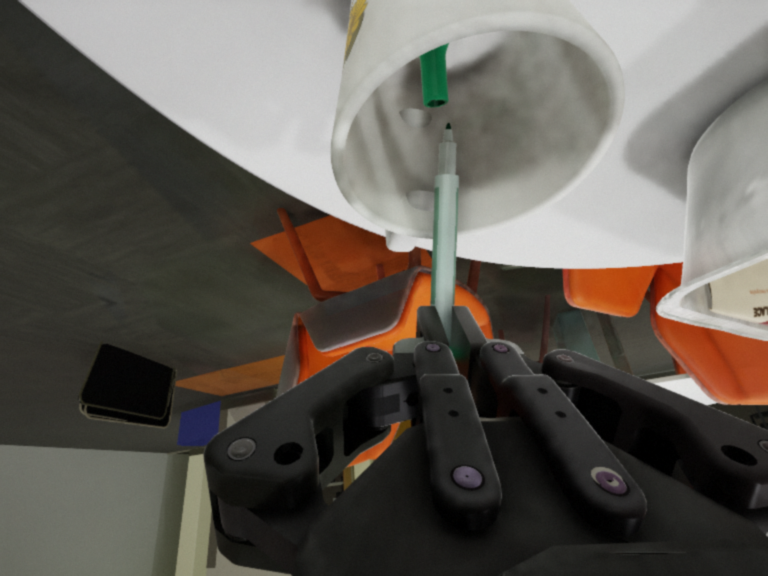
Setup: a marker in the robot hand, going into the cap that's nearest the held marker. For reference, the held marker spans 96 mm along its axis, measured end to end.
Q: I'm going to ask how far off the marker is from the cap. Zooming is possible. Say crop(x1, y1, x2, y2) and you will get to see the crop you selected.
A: crop(410, 80, 530, 200)
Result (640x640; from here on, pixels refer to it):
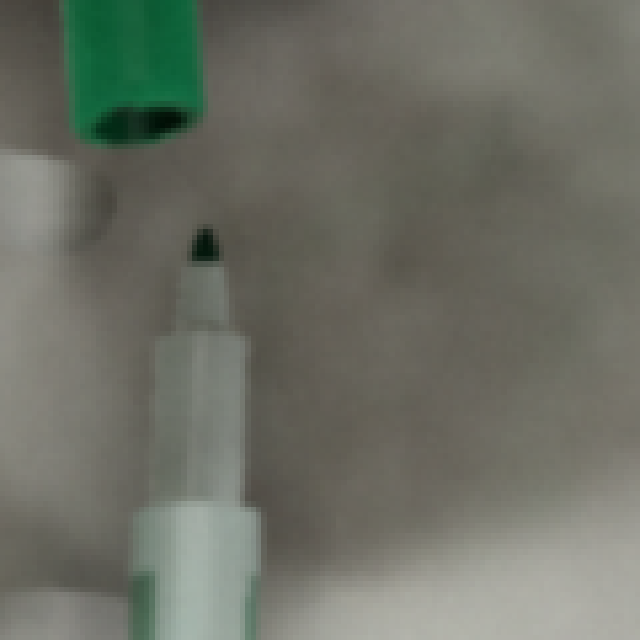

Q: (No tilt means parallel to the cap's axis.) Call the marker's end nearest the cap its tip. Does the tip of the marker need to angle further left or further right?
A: Further left

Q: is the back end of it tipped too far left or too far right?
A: left

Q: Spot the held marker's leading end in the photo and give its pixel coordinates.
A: (205, 227)

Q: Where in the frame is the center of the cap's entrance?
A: (139, 125)

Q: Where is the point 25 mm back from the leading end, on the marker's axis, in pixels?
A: (194, 561)

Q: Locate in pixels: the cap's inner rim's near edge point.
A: (137, 108)

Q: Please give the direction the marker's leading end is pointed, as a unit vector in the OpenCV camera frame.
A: [0.02, -1.00, -0.09]

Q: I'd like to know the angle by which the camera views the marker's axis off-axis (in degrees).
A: 72.9 degrees

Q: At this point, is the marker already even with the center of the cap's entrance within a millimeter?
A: No

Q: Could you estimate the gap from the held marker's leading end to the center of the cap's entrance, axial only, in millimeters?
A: 8 mm

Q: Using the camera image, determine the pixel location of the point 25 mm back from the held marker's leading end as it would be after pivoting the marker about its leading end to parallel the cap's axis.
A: (229, 560)

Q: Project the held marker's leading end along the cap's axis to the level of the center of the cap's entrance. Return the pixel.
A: (197, 117)

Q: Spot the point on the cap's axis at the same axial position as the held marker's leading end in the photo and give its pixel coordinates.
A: (147, 235)
